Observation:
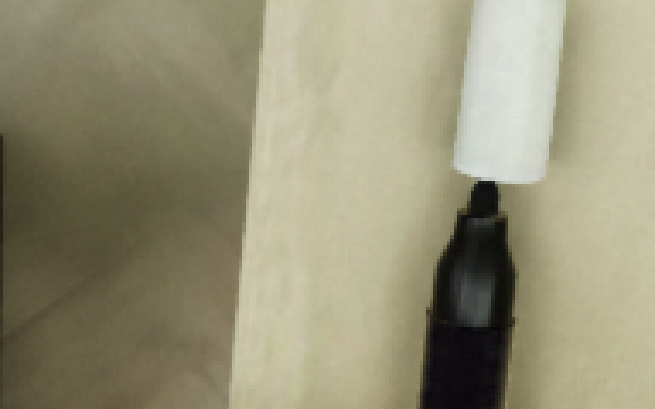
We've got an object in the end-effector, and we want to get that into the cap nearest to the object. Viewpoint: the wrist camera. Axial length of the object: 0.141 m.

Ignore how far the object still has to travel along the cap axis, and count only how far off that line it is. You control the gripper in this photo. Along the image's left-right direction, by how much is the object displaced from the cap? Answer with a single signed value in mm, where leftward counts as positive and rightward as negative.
+2 mm
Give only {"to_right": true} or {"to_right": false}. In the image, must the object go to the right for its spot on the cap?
{"to_right": true}
